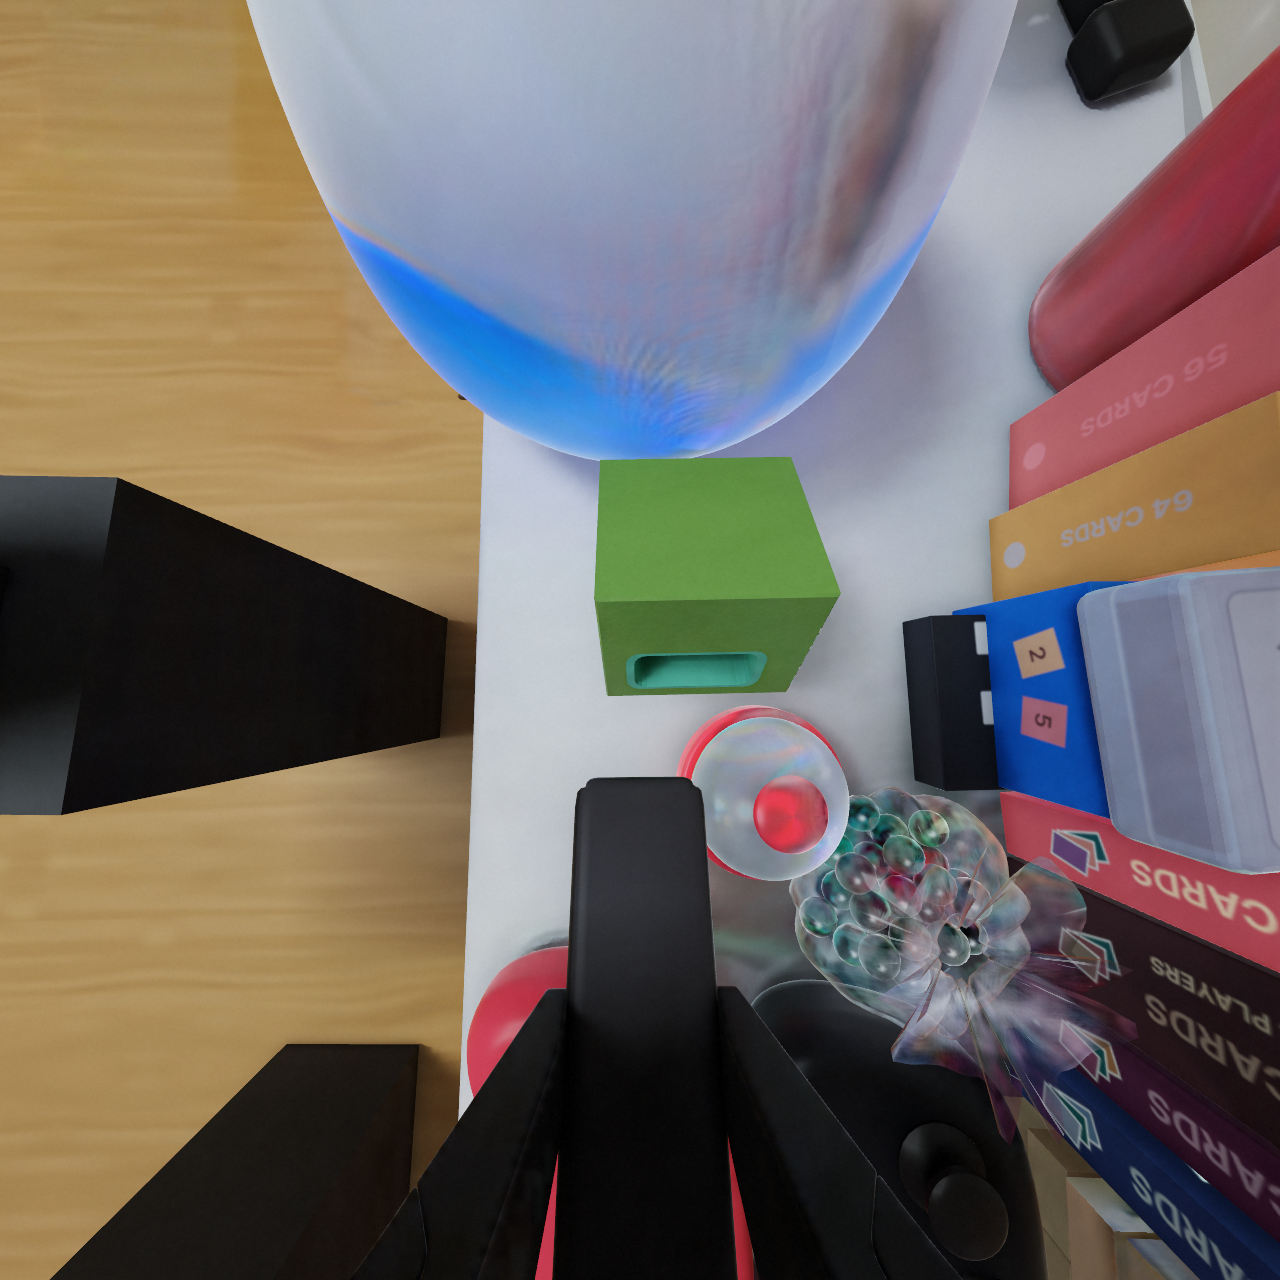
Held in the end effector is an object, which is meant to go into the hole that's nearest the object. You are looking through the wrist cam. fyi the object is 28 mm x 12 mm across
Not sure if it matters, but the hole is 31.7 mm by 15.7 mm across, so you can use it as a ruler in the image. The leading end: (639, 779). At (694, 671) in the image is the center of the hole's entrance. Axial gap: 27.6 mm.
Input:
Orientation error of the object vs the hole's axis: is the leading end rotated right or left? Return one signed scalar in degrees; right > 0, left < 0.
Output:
1

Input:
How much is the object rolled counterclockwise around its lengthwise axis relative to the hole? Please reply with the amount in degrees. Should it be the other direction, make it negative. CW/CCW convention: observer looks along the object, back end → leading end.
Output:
-1

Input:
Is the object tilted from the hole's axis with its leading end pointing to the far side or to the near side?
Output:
near side

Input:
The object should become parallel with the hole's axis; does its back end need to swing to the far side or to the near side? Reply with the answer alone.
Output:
near side
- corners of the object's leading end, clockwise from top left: (585, 775), (693, 774), (687, 782), (589, 783)
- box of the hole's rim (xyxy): [633, 653, 761, 687]
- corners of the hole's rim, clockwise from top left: (633, 656), (761, 653), (749, 684), (634, 687)
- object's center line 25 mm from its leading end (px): (640, 905)
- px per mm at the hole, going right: 3.8
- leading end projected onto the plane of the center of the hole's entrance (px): (636, 674)
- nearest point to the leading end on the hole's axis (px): (706, 775)
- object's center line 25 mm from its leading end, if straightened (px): (642, 905)
